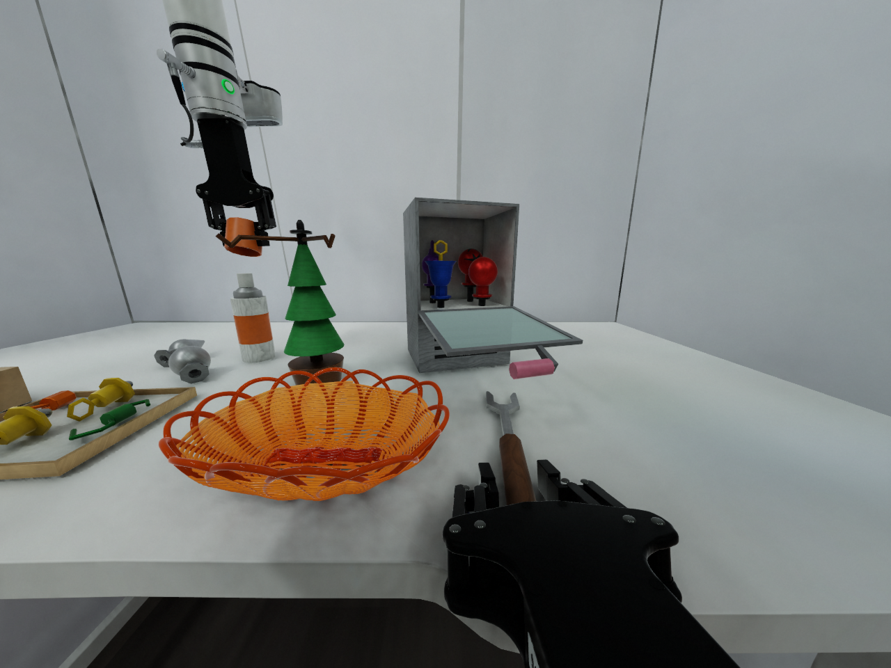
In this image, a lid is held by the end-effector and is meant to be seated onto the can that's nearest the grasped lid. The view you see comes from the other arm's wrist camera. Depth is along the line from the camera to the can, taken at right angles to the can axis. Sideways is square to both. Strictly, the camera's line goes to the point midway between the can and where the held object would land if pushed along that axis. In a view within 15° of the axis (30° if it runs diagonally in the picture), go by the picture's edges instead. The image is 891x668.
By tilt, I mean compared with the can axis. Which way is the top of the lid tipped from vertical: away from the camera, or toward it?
away
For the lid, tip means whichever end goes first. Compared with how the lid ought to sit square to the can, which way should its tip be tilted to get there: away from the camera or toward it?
Away from the camera
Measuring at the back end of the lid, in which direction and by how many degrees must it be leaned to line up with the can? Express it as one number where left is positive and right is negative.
+11°
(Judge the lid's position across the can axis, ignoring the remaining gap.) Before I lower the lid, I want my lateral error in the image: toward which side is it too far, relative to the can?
The right.
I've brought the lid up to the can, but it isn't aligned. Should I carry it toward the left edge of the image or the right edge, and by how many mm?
The left edge, 4 mm
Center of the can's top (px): (244, 273)
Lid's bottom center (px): (243, 251)
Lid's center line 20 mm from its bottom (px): (244, 237)
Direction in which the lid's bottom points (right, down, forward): [-0.01, 1.00, -0.08]
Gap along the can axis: 30 mm
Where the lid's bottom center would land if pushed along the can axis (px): (247, 273)
